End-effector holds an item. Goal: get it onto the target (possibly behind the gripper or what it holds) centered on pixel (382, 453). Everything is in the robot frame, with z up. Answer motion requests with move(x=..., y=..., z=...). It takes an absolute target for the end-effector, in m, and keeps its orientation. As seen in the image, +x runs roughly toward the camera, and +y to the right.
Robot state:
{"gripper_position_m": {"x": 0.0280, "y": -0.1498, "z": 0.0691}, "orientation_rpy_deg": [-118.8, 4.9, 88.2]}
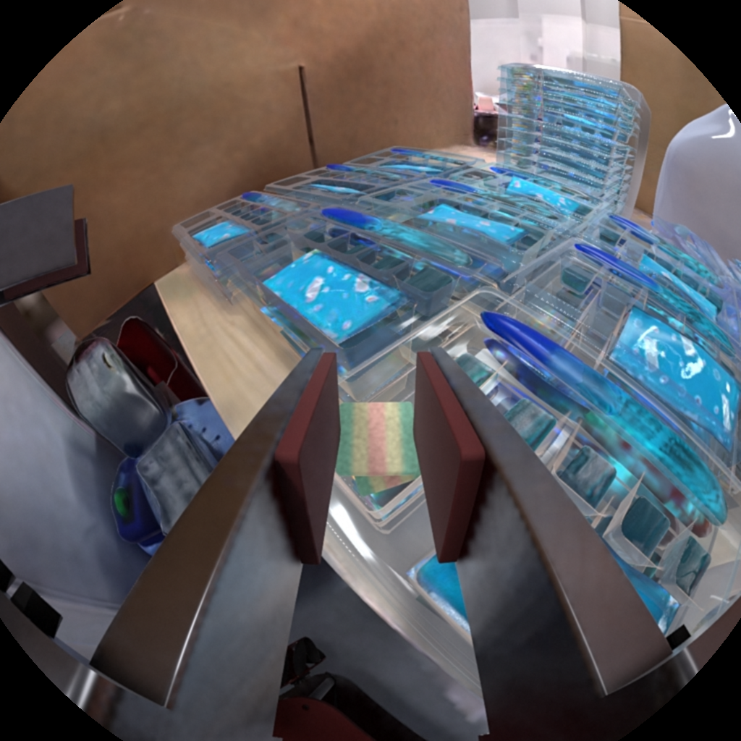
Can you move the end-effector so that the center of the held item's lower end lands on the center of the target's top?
move(x=0.0263, y=-0.1491, z=0.0566)
